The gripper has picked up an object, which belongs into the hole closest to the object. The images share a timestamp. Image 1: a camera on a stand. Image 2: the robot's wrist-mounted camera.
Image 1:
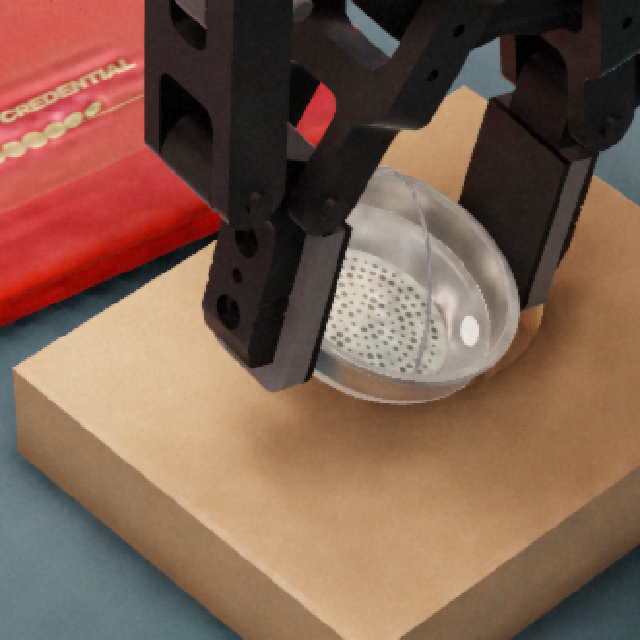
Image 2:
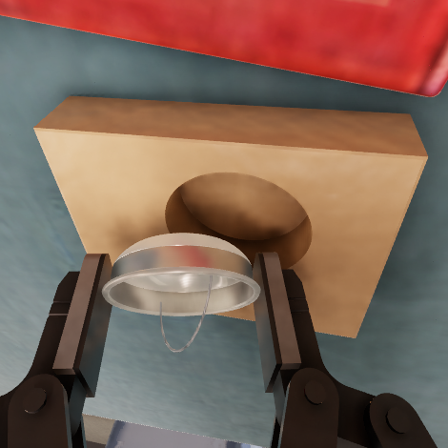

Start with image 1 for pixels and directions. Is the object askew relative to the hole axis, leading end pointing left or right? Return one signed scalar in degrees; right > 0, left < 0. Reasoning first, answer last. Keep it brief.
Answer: Leading end at (360, 321)
30 mm back along its center line: (421, 219)
If it were straight, that would be at (361, 202)
The difference has a component of 59.7 px right
At about 5.56 px/mm, that's 59.7 / 5.56 = 10.7 mm
Its back end leans asin(10.7 / 30) = 21° that way, so its leading end points left
Final answer: -21
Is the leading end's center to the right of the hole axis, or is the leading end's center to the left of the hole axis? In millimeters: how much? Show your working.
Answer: Leading end at (360, 321), hole at (406, 297)
Gap along the axis ≈ 9.1 mm
Pushed straight in, it lands at (359, 355)
Its miss has a component of 45.7 px left
Scale that way ≈ 5.3 px/mm
Offset = 45.7 / 5.3 = 8.6 mm
Final answer: 8.6 mm left
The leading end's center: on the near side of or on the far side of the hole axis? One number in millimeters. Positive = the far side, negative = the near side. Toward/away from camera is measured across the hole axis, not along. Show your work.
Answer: Image 1: leading end at (360, 321), hole at (406, 297)
Image 2: leading end at (183, 253), hole at (235, 230)
Let g be the gap along the axis, d the offset away from image 1's camera, and s the offset to the right in image 1
s ≈ -8.6 mm
In image 1 it looks -4.6 mm out along the axis: 0.72 g + 0.7 d + 0.01 s = -4.6
In image 2 it looks 12.1 mm out along the axis: 0.75 g - 0.54 d + 0.38 s = 12.1
Solving: g = 9.1 mm, d = -15.8 mm
Final answer: -15.8
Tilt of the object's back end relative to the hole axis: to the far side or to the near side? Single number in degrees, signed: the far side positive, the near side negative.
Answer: -4
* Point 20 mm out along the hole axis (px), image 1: (408, 220)
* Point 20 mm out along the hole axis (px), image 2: (225, 277)
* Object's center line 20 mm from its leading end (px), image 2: (182, 313)
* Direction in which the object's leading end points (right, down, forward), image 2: [-0.03, -0.83, 0.56]
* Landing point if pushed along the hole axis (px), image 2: (190, 234)
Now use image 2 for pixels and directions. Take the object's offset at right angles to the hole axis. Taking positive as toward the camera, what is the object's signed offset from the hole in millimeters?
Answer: -9.3 mm
